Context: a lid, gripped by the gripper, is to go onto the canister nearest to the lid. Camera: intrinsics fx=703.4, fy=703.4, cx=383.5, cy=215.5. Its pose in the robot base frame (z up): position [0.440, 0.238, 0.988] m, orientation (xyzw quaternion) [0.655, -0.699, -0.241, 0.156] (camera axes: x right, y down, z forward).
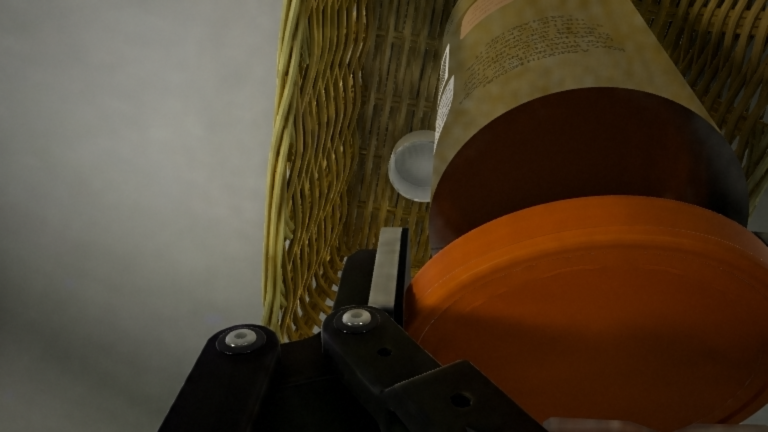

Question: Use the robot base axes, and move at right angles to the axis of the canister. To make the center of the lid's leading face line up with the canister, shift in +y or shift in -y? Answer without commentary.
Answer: -y
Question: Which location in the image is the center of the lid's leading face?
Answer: (582, 333)
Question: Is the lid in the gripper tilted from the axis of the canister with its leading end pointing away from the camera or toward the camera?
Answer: toward
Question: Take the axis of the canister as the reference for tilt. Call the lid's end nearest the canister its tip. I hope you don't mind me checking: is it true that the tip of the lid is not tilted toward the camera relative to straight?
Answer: No
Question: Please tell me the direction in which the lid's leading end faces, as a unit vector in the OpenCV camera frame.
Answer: [0.04, -0.69, 0.72]
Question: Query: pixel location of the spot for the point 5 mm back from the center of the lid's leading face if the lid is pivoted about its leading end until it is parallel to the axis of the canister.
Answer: (585, 350)
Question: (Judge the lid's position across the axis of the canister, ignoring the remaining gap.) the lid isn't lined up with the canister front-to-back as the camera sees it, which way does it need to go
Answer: forward, toward the camera
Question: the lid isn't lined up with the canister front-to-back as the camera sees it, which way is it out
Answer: back, away from the camera
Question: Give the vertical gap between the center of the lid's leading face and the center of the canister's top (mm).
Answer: 29
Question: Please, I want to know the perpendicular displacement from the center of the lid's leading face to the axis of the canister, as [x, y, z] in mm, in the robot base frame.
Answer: [4.7, -3.9, 0.0]
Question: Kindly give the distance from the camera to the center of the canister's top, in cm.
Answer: 17.1 cm
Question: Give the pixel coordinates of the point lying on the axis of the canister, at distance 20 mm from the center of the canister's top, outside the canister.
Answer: (596, 285)
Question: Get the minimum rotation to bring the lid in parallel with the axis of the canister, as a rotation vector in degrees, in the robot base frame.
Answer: [-2, 11, 0]
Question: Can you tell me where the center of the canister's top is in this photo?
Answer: (583, 232)
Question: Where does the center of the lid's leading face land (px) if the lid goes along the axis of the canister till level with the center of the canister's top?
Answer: (565, 249)
